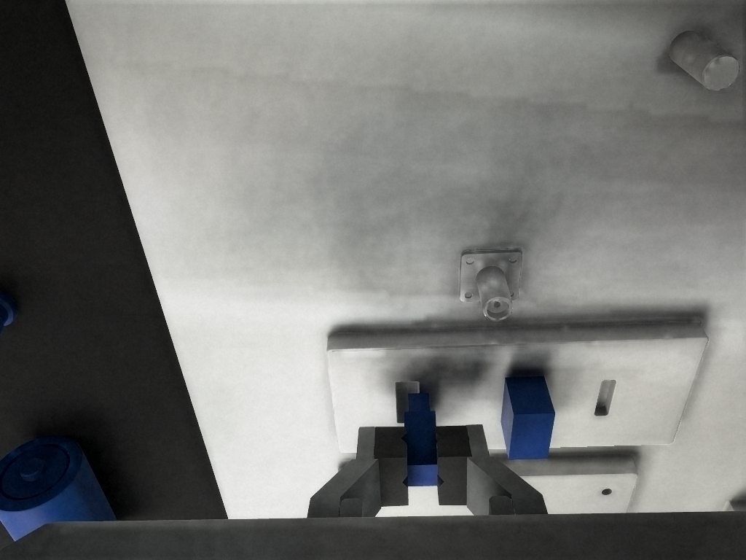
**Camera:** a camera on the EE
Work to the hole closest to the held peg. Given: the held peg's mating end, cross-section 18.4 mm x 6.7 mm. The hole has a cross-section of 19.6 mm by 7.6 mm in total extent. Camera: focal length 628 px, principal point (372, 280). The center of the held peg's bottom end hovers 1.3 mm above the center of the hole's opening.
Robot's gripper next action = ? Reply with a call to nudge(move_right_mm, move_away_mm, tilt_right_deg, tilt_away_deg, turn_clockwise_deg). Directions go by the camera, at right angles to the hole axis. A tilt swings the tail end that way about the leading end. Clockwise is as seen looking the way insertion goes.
nudge(-3.6, -3.7, 1, 2, 1)
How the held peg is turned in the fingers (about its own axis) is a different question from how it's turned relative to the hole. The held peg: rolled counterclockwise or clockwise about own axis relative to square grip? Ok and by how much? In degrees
0.8° counterclockwise
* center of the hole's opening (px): (407, 403)
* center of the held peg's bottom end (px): (419, 413)
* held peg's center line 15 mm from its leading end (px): (421, 448)
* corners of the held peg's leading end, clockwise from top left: (408, 393), (428, 392), (430, 432), (410, 432)
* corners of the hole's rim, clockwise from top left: (395, 382), (418, 381), (419, 422), (397, 423)
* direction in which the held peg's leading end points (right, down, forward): [0.02, -0.56, 0.82]
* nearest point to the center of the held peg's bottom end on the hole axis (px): (407, 406)
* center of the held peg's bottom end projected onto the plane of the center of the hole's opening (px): (419, 410)
